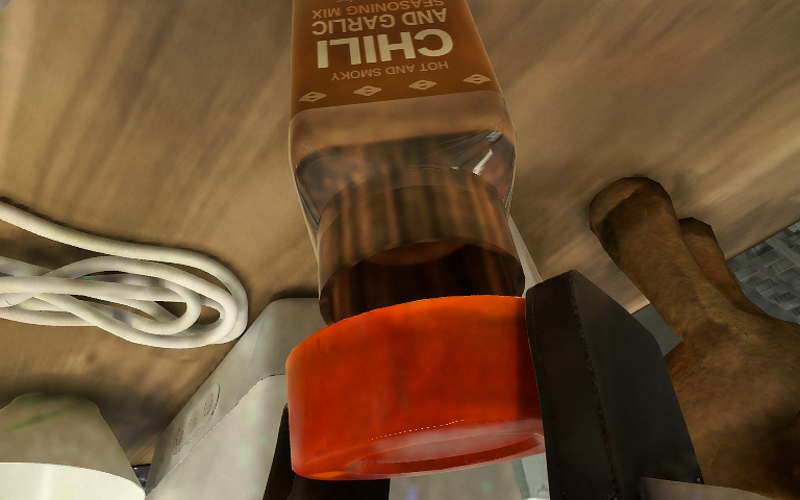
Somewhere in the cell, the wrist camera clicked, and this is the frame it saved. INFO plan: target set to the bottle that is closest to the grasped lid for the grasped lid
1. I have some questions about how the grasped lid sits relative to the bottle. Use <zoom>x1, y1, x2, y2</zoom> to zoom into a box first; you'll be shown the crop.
<zoom>210, 50, 660, 500</zoom>
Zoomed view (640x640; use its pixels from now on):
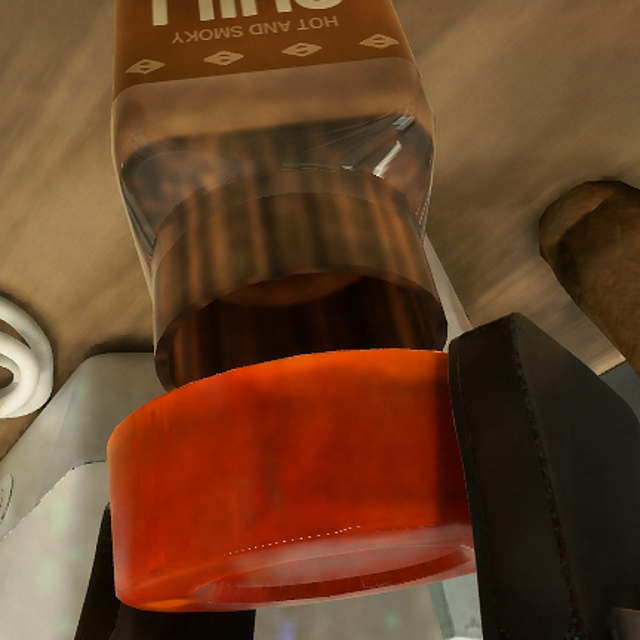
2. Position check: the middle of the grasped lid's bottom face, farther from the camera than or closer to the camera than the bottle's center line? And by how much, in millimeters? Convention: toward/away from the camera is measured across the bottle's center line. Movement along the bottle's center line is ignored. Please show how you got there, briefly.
Leading end at (312, 433), bottle at (301, 357)
Gap along the axis ≈ 13.2 mm
Pushed straight on, it lands at (296, 335)
Its miss has a component of 22.3 px closer to the camera
Scale that way ≈ 4.38 px/mm
Offset = 22.3 / 4.38 = 5.1 mm
Answer: Closer, 5.1 mm
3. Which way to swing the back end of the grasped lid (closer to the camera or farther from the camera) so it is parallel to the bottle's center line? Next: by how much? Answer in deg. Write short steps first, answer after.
If it were straight, the grasped lid would be seen about 63° from end-on
It's seen about 72° from end-on
Its back end leans 72 - 63 = 9° farther from the camera, so its leading end points closer to the camera
Answer: Closer, 9°
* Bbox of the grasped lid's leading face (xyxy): [107, 346, 514, 489]
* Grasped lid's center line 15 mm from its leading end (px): (334, 575)
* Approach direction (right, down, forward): [-0.11, -0.78, 0.62]
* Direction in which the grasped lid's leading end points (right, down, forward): [-0.12, -0.86, 0.49]
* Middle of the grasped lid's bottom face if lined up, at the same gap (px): (317, 452)
